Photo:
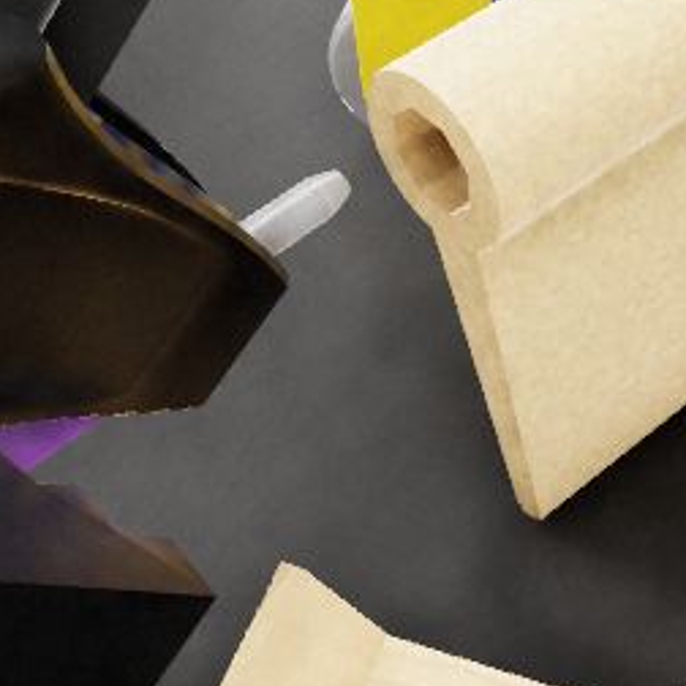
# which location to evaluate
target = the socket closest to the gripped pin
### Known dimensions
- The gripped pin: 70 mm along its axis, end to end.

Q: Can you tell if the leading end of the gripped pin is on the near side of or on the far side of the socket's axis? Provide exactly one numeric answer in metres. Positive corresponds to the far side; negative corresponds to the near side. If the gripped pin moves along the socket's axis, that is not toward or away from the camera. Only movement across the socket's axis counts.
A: +0.007

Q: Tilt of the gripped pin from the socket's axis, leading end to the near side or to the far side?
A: near side

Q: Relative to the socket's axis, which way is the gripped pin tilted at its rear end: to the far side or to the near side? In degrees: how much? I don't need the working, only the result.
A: 4.7 degrees to the far side

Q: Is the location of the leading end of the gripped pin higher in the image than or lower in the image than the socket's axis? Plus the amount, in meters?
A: 0.004 m higher

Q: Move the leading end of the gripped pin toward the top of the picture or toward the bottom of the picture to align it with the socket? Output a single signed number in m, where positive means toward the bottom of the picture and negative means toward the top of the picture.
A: +0.004

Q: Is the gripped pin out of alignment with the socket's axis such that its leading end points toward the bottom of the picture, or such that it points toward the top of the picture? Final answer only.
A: up

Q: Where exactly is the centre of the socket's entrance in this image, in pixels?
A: (430, 161)

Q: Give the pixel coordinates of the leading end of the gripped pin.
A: (343, 181)

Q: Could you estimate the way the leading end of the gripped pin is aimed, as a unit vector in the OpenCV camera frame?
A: [0.77, -0.52, 0.37]

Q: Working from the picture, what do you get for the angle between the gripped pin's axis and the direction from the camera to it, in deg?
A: 72.6

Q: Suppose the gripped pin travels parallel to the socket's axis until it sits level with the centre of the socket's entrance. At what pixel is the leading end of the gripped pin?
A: (396, 148)

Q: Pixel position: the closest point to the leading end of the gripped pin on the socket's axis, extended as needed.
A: (376, 195)

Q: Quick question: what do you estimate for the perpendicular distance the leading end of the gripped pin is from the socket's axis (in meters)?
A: 0.008
